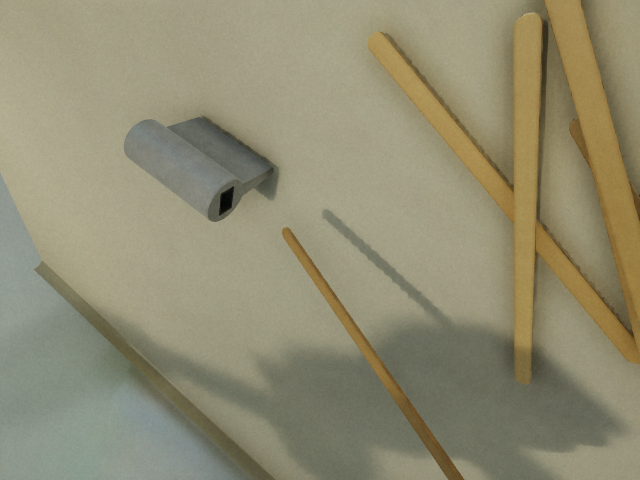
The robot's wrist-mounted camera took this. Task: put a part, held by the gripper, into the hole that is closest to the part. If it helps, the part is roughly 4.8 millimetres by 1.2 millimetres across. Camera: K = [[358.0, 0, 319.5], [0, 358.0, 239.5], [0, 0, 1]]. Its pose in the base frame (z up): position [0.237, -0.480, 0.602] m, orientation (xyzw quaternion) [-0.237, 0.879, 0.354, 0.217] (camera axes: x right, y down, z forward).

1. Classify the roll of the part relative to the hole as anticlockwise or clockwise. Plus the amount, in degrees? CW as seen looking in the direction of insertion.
Hard to tell from this view: probably between 4° clockwise and 28° anticlockwise. A closer look or another angle would help.
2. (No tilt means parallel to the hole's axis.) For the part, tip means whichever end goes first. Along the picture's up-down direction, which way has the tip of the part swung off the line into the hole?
Upward
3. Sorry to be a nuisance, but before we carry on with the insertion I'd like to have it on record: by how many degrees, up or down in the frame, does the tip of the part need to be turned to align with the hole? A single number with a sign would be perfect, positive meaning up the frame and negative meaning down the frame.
-18°
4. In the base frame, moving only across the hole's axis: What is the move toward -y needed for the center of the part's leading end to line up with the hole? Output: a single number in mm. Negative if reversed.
-2.7
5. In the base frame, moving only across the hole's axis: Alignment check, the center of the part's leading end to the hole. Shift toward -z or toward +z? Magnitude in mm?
+z, 2.8 mm
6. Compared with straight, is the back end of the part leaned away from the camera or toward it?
Toward the camera
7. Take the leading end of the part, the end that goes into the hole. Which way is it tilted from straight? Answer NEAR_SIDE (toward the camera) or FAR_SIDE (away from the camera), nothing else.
FAR_SIDE
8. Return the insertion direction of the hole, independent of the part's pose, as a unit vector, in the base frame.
[1.00, 0.00, 0.00]
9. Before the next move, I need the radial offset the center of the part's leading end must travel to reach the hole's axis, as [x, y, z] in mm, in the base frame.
[0.0, 2.7, 2.8]
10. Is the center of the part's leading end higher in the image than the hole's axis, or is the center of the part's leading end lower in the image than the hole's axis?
higher
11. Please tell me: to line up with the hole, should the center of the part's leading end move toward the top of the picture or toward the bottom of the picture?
down
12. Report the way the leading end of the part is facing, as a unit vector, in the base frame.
[0.95, -0.11, -0.31]
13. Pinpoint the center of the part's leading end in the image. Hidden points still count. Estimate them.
(283,228)
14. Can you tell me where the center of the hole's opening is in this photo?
(226,201)
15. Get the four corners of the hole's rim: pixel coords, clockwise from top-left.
(221,195), (232,188), (230,206), (220,213)
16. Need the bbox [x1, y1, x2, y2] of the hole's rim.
[220, 188, 232, 213]
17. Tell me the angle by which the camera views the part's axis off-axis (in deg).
67°
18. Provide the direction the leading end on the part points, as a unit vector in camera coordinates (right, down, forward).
[-0.55, -0.77, 0.32]
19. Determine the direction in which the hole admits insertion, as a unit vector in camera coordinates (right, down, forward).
[-0.79, -0.57, 0.21]
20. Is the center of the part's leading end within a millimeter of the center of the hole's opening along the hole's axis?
no
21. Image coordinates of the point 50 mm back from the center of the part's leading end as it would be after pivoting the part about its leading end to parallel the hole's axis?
(414,324)
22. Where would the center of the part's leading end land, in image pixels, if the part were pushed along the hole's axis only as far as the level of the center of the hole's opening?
(232,191)
